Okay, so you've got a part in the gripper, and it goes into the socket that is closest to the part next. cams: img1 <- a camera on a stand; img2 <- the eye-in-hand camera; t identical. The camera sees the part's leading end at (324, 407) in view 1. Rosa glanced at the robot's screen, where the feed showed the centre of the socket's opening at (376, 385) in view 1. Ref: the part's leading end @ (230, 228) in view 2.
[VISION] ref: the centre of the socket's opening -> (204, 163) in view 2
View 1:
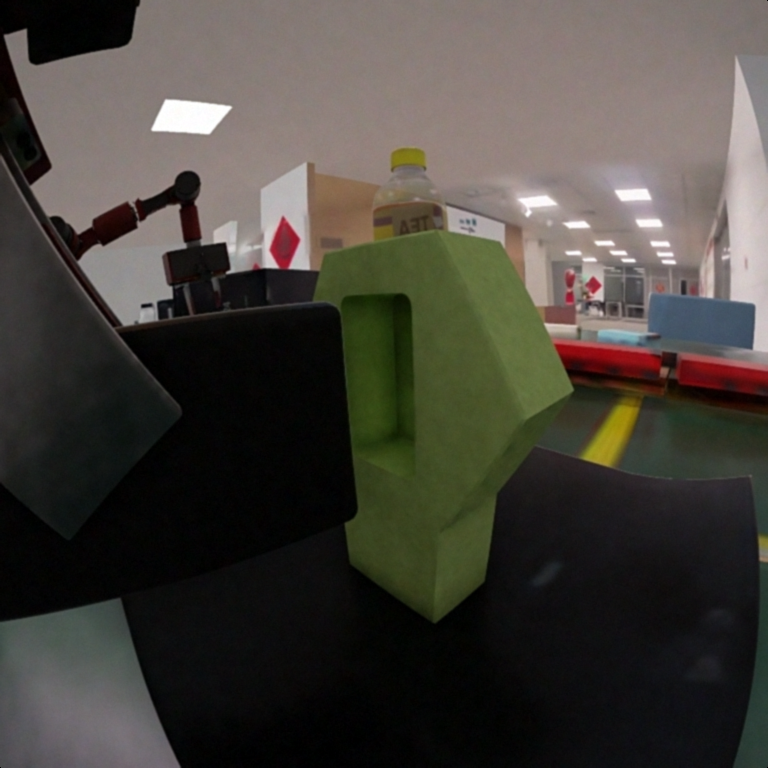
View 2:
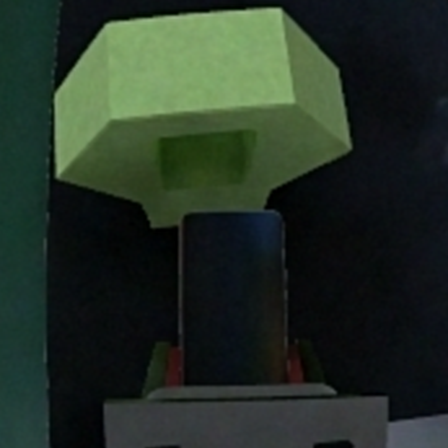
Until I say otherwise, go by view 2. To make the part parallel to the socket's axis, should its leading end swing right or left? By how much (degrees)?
Left, 5°
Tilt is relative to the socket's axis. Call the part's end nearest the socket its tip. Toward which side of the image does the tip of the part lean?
Right
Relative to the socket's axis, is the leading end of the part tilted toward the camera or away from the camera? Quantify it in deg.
0°
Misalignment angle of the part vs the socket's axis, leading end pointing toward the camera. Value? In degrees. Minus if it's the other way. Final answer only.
0
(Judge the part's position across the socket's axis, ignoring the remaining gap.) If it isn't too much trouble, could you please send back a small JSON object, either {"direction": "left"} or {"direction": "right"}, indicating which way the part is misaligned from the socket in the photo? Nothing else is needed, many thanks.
{"direction": "right"}
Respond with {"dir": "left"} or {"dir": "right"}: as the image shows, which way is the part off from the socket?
{"dir": "right"}
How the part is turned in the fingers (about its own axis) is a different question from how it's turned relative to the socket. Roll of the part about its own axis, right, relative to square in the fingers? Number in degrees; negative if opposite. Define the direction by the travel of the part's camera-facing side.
0
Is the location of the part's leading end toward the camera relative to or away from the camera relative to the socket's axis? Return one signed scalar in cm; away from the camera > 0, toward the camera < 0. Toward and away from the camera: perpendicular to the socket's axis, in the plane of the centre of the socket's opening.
0.04
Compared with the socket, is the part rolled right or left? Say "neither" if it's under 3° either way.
neither
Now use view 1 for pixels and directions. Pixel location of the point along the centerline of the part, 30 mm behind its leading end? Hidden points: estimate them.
(178, 441)
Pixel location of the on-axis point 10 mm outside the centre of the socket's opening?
(342, 394)
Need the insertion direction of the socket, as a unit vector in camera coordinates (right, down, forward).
[0.74, -0.19, 0.64]
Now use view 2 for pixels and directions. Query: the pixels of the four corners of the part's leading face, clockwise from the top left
(180, 209), (282, 207), (269, 243), (189, 244)
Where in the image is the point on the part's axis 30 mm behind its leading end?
(232, 344)
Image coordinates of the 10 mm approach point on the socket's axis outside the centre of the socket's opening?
(208, 199)
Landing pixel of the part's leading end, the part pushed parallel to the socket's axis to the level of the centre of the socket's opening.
(223, 162)
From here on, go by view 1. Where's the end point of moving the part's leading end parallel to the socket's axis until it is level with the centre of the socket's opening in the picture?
(389, 389)
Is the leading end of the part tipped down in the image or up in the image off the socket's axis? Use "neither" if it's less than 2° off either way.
neither
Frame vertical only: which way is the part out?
Toward the bottom
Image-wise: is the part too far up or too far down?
Too far down
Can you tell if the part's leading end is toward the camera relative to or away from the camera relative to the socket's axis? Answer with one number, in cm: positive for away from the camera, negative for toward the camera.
-0.46
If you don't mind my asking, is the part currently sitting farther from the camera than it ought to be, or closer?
closer
